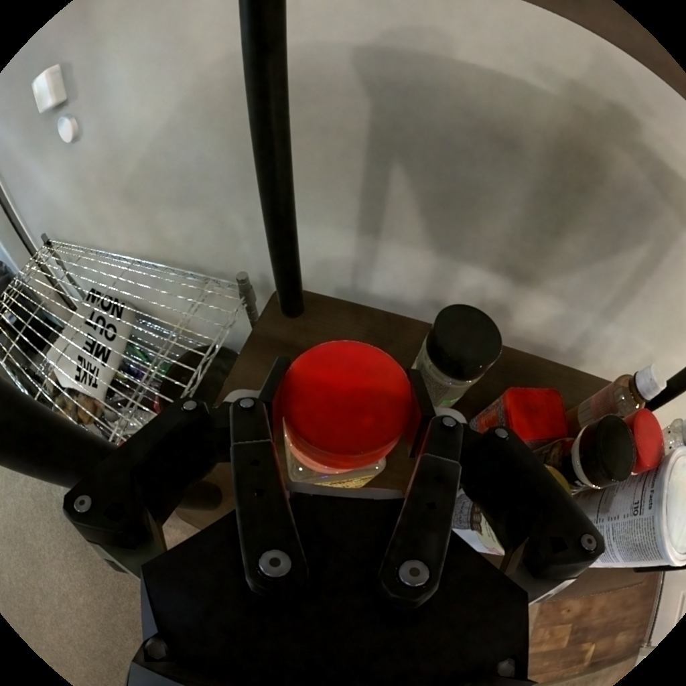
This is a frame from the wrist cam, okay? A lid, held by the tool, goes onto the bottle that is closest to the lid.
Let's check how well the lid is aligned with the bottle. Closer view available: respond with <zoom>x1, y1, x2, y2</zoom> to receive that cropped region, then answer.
<zoom>230, 360, 420, 550</zoom>
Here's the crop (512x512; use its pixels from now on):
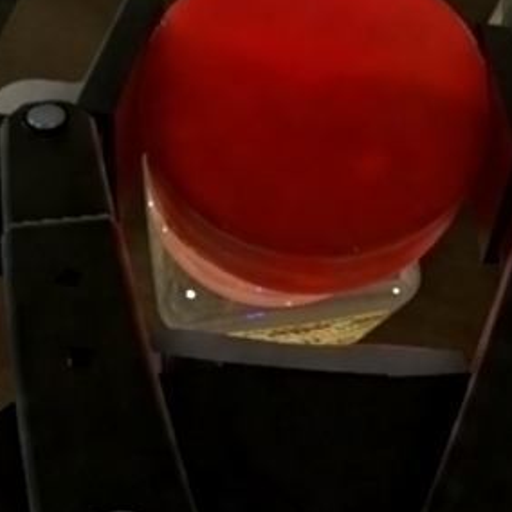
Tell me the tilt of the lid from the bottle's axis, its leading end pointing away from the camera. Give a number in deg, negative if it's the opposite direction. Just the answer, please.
-7.9
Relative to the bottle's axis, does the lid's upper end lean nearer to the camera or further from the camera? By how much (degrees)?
7.9° further
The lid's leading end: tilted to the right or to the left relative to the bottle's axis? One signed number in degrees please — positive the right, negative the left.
-0.9
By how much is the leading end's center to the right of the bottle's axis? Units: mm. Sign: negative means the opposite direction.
5.3
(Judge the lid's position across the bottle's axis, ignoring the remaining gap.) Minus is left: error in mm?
5.3 mm
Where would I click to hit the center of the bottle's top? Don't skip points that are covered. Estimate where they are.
(276, 176)
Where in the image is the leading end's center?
(309, 141)
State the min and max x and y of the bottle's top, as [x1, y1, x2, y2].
[145, 58, 406, 305]
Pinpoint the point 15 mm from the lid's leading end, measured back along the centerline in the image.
(316, 98)
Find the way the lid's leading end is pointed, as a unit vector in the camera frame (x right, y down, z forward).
[-0.07, 0.64, 0.76]
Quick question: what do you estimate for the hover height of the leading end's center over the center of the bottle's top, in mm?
24.4
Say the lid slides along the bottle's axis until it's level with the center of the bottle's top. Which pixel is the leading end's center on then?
(303, 180)
